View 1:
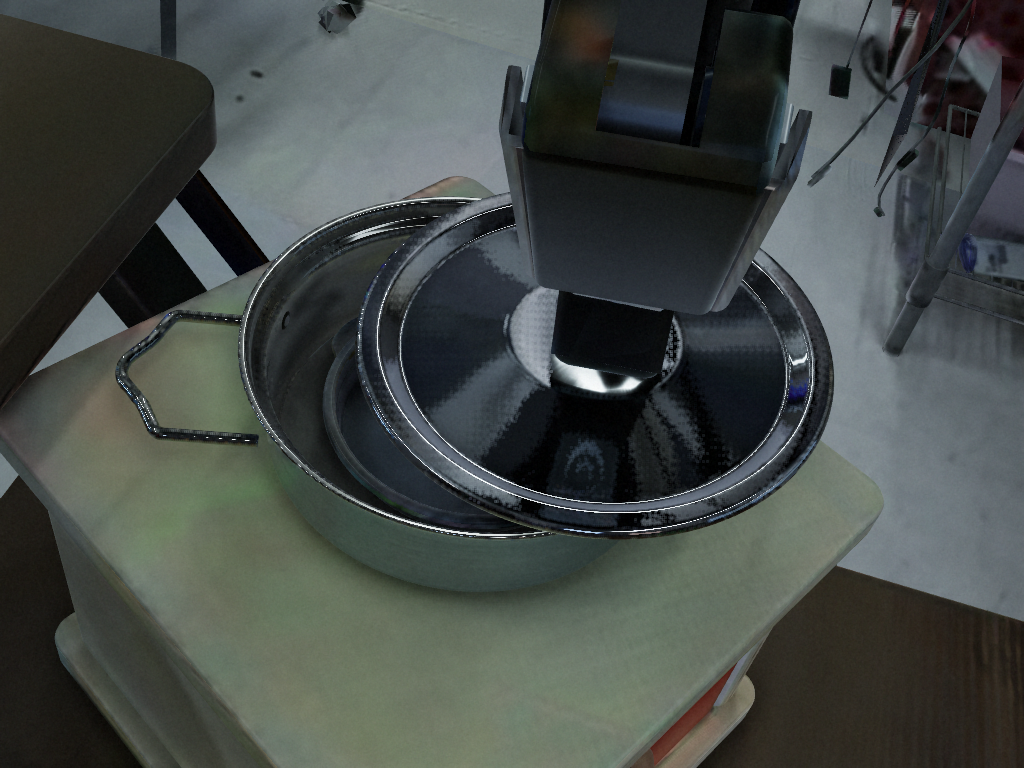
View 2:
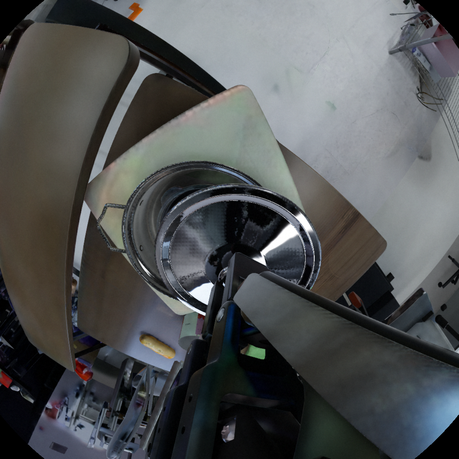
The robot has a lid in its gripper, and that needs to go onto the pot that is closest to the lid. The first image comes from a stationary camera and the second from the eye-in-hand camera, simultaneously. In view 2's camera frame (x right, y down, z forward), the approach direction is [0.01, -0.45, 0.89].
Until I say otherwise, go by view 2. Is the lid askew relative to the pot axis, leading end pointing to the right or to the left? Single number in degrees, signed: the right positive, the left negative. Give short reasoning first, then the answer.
Leading end at (236, 267)
10 mm back along its center line: (235, 278)
If it were straight, that would be at (236, 278)
The difference has a component of 1.6 px to the left
At about 1.84 px/mm, that's 1.6 / 1.84 = 0.9 mm
Its rear end leans asin(0.9 / 10) = 5° that way, so its leading end points to the right
Final answer: 5
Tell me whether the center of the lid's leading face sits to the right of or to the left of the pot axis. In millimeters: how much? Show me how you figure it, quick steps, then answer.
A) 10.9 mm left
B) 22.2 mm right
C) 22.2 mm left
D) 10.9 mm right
Leading end at (236, 267), pot at (199, 248)
Gap along the axis ≈ 5.1 mm
Pushed straight on, it lands at (236, 261)
Its miss has a component of 37.7 px to the right
Scale that way ≈ 1.7 px/mm
Offset = 37.7 / 1.7 = 22.2 mm
Final answer: B
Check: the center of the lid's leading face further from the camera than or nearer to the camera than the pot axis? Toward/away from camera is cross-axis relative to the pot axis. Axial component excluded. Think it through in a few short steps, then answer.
View 2: leading end at (236, 267), pot at (199, 248)
View 1: leading end at (593, 346), pot at (480, 343)
Let g be the gap along the axis, d the offset away from view 2's camera, and s the offset to the right in view 2
s ≈ 22.2 mm
In view 2 it looks 5.7 mm out along the axis: 0.55 g + 0.82 d - 0.14 s = 5.7
In view 1 it looks 3.4 mm out along the axis: 0.71 g - 0.67 d + 0.21 s = 3.4
Solving: g = 5.1 mm, d = 7.3 mm
Final answer: Further
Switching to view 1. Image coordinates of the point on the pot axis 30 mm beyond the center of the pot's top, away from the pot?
(499, 233)
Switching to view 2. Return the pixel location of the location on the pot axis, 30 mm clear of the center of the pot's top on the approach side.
(191, 282)
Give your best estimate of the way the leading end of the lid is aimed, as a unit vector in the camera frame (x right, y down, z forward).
[0.09, -0.45, 0.89]
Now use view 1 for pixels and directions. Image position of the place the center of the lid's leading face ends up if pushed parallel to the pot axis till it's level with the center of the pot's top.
(589, 363)
